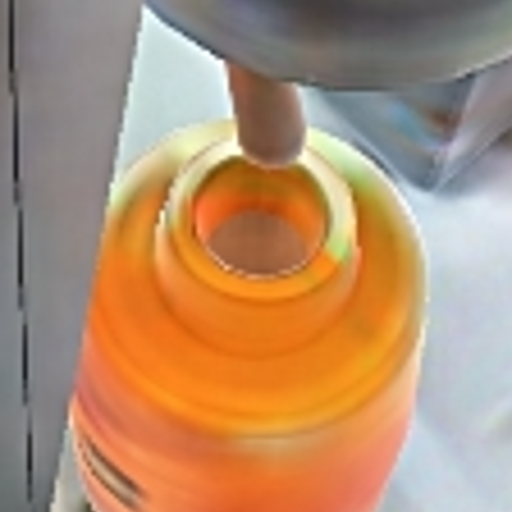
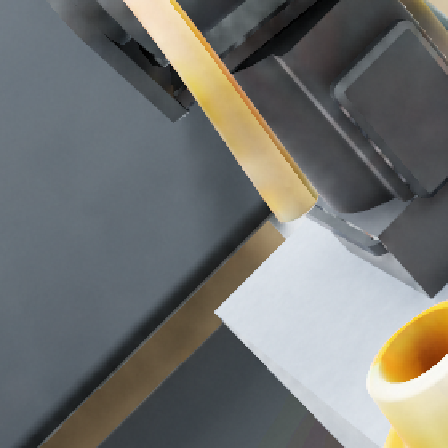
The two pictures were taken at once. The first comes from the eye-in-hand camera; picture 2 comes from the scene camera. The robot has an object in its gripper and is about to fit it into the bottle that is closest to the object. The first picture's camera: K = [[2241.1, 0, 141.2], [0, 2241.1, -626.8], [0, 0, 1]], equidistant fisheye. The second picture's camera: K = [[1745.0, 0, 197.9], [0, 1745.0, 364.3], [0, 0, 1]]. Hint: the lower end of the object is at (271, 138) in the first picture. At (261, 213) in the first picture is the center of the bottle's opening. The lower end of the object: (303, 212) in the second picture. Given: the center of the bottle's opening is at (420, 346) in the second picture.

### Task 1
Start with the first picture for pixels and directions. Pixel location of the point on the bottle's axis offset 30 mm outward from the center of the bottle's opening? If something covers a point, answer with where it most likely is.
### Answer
(274, 103)
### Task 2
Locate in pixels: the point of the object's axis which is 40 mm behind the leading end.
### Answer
(294, 18)
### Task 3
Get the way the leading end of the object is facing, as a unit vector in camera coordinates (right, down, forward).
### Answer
[0.01, 0.56, 0.83]
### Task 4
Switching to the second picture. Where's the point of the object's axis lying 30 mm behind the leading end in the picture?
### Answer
(164, 51)
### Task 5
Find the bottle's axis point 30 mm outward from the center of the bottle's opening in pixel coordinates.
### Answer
(293, 206)
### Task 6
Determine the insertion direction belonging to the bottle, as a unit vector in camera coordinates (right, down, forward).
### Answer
[0.64, 0.65, 0.41]
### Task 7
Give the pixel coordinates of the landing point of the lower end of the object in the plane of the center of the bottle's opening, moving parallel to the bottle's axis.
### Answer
(417, 338)
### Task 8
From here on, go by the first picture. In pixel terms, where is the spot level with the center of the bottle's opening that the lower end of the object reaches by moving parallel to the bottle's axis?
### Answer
(260, 235)
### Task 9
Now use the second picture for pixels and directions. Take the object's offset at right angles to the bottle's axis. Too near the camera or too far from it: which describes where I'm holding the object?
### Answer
Too far from it.
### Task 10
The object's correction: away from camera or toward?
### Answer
Toward the camera.
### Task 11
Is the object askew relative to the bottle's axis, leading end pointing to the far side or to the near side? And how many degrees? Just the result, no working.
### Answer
near side, 9 deg
